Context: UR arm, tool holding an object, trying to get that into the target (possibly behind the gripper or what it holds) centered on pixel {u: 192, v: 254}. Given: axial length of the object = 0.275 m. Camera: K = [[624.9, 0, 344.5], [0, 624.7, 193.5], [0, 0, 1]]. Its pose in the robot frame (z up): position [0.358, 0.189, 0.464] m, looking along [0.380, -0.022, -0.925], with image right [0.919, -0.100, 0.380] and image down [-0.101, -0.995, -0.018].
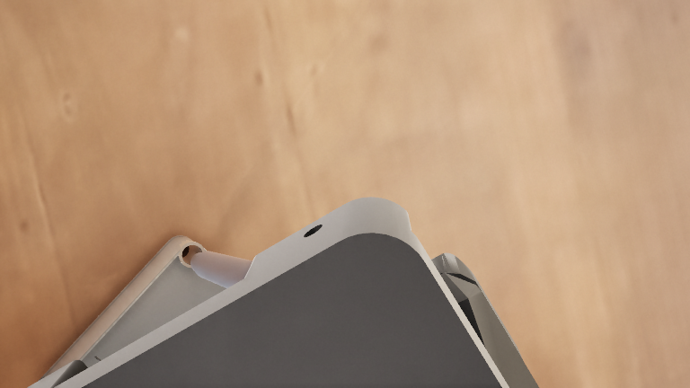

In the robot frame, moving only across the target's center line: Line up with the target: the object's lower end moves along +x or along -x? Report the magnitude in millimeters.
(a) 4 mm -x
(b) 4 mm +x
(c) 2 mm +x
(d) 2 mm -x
d
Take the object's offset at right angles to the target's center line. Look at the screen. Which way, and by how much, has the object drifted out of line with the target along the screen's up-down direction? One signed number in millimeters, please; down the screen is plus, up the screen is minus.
+3 mm
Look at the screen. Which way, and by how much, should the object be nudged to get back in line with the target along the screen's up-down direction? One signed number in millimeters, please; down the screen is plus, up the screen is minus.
-3 mm
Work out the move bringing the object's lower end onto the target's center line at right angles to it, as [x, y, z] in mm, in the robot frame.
[-1.6, 3.6, 0.0]
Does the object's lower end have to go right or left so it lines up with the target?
Left
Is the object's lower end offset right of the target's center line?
Yes
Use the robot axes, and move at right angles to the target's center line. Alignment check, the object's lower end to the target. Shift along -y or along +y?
+y
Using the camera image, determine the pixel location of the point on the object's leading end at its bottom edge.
[200, 273]
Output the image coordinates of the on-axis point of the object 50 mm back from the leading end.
[219, 268]
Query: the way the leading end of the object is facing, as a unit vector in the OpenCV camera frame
[-0.41, 0.03, 0.91]
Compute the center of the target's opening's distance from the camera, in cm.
41.1 cm
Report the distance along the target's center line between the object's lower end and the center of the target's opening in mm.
Can't tell exactly when looking along the axis: roughly 9 to 51 mm. A look from the side would help.
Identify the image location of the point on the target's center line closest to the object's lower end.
[197, 257]
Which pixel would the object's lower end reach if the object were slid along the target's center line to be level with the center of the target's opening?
[195, 260]
